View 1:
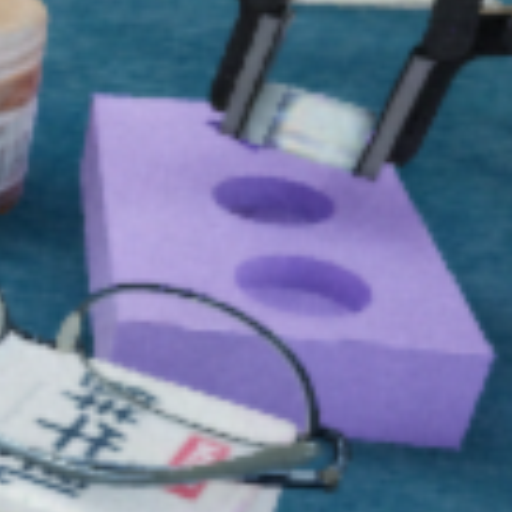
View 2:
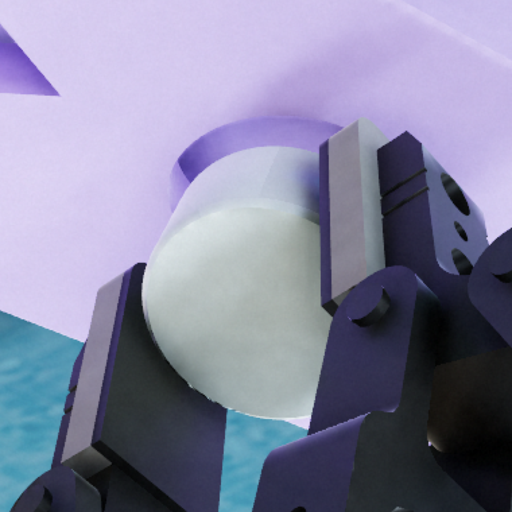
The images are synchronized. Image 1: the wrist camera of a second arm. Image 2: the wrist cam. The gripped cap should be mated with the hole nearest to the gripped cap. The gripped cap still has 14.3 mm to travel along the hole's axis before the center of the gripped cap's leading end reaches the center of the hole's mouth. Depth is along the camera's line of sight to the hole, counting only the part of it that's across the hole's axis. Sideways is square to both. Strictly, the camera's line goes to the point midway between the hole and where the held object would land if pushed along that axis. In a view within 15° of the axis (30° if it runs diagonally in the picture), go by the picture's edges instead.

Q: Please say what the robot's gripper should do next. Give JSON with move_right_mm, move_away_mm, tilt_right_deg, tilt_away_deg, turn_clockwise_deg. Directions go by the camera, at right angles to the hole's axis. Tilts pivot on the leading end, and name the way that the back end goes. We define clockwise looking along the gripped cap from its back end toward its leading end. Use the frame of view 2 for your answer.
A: {"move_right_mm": -0.3, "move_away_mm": 4.1, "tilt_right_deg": 9, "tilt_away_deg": 21, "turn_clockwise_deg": 0}
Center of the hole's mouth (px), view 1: (272, 200)
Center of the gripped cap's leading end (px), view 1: (295, 155)
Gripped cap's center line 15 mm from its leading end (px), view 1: (316, 108)
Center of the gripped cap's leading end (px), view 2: (287, 253)
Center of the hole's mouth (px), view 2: (287, 200)
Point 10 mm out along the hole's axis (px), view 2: (285, 249)
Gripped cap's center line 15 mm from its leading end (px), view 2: (268, 304)
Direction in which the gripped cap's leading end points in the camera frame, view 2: [0.13, -0.37, 0.92]
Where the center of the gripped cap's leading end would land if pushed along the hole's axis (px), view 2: (290, 182)
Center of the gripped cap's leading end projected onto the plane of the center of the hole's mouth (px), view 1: (284, 198)
